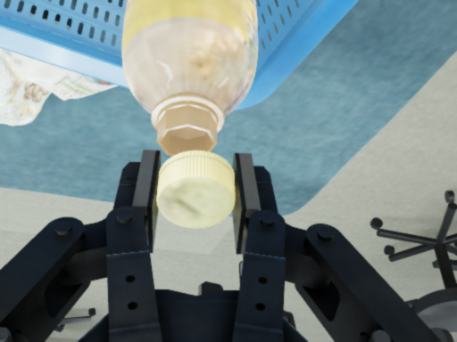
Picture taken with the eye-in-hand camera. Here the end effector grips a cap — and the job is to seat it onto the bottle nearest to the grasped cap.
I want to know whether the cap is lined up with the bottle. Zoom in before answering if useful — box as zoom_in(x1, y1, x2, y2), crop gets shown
zoom_in(120, 90, 260, 230)
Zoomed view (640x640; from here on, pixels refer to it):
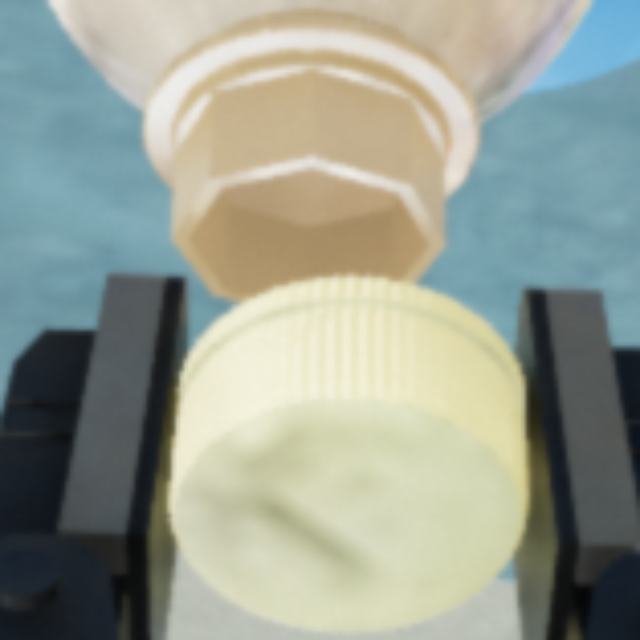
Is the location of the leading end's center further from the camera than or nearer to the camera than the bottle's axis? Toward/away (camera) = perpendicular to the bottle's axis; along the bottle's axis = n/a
nearer
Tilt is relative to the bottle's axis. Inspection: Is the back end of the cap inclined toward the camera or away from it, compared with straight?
The back end is inclined 13.6° toward the camera.
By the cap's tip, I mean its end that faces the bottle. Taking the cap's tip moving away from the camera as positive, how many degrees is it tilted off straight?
13.6°
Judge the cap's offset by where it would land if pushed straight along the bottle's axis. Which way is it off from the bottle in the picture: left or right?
Right
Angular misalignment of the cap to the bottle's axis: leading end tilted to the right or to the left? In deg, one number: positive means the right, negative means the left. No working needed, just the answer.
0.1
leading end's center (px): x=352, y=406
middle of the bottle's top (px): x=308, y=242
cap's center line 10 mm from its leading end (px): x=351, y=489
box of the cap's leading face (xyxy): [177, 274, 526, 525]
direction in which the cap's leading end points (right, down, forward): [-0.04, -0.69, 0.73]
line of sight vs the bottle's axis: 53.7°
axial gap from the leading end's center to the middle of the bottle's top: 18.8 mm
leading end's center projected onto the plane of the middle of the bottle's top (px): x=353, y=232
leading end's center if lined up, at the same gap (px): x=304, y=416
